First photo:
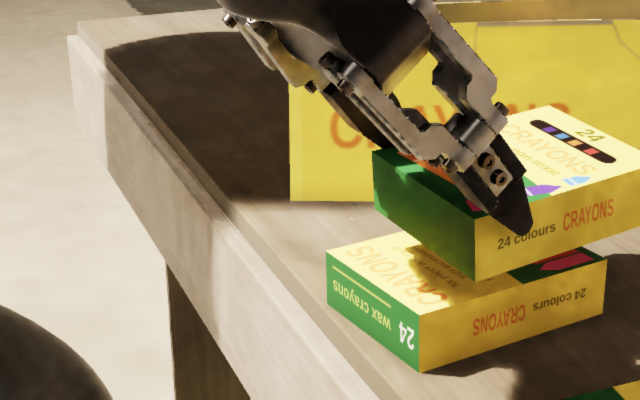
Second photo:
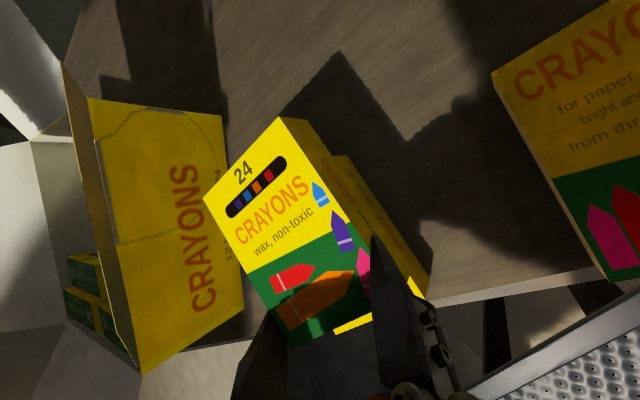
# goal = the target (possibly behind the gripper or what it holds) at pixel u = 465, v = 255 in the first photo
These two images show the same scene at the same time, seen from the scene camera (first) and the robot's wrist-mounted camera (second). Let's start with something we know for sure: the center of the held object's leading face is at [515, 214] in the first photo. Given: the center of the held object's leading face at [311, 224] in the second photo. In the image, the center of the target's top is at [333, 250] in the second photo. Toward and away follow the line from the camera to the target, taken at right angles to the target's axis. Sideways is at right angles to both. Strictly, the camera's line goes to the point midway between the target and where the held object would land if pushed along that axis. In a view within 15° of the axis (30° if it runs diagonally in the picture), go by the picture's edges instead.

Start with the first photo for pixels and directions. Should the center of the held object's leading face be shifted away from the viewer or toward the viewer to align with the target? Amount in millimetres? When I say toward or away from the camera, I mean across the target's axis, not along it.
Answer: toward, 6 mm
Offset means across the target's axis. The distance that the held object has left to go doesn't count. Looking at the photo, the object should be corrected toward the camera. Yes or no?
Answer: Yes
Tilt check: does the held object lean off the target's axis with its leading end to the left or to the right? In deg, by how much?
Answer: left, 1°
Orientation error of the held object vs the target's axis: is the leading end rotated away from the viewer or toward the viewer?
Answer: away
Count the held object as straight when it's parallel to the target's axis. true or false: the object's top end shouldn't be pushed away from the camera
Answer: false
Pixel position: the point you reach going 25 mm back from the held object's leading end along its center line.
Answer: [520, 160]
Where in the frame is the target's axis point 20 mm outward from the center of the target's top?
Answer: [467, 210]
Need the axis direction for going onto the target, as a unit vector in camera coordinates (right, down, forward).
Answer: [0.01, 0.93, 0.38]
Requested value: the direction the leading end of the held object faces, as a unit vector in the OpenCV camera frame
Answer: [0.00, 0.89, 0.46]
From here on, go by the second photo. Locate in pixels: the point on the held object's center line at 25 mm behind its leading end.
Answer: [286, 234]
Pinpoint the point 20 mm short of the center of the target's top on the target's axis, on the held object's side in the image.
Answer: [316, 260]
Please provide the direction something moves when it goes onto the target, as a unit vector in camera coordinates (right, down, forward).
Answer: [0.53, -0.14, 0.84]
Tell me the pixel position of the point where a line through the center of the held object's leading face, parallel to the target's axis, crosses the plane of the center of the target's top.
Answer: [325, 218]
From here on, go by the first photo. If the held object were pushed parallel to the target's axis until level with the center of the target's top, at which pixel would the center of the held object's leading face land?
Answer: [512, 251]
